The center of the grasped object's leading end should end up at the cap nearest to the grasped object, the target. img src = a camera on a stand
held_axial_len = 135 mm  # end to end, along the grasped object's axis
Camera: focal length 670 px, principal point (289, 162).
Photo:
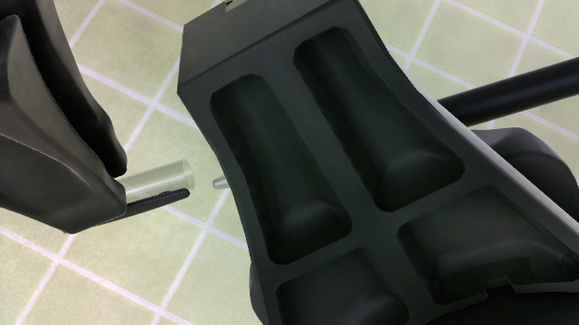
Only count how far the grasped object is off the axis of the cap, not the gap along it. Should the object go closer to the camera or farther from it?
Farther
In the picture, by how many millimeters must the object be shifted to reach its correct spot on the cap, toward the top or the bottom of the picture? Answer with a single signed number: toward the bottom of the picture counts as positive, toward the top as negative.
-5.4 mm
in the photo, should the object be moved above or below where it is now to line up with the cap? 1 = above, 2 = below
1
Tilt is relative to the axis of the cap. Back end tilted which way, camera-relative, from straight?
Toward the camera.
